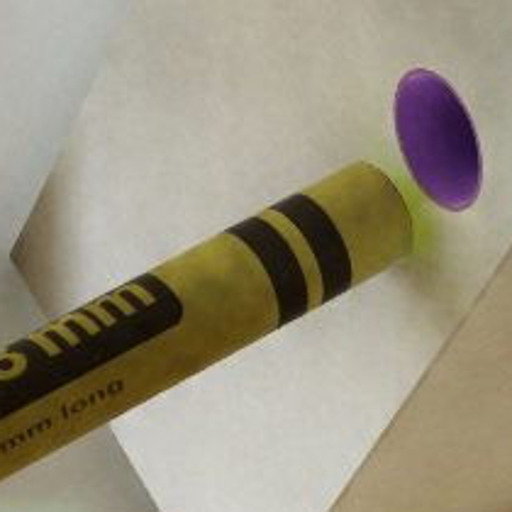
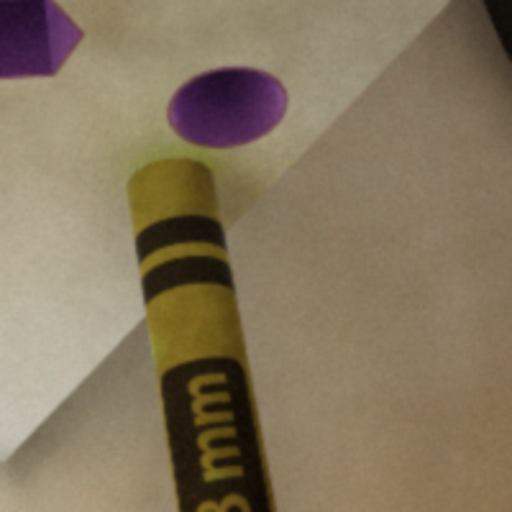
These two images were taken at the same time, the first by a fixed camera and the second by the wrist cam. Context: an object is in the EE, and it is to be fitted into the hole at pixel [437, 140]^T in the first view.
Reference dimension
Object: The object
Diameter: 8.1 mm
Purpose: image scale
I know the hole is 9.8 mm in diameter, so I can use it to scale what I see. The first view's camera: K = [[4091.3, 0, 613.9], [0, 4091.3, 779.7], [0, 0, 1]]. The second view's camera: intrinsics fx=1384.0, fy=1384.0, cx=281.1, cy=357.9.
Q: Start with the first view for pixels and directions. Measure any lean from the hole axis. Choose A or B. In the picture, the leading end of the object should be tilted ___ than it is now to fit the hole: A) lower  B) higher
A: A
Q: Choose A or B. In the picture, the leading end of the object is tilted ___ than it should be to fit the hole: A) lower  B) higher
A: B
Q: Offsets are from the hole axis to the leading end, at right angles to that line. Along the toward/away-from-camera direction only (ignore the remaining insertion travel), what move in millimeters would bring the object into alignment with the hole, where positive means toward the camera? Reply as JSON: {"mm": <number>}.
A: {"mm": 9.1}
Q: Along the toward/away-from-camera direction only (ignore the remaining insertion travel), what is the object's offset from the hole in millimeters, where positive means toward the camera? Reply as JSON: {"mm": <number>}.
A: {"mm": -9.1}
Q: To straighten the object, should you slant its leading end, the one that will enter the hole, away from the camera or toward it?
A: away
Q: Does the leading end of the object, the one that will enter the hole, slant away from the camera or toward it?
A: toward
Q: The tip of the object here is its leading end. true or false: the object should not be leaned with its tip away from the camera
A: false
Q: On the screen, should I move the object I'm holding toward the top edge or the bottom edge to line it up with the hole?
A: top
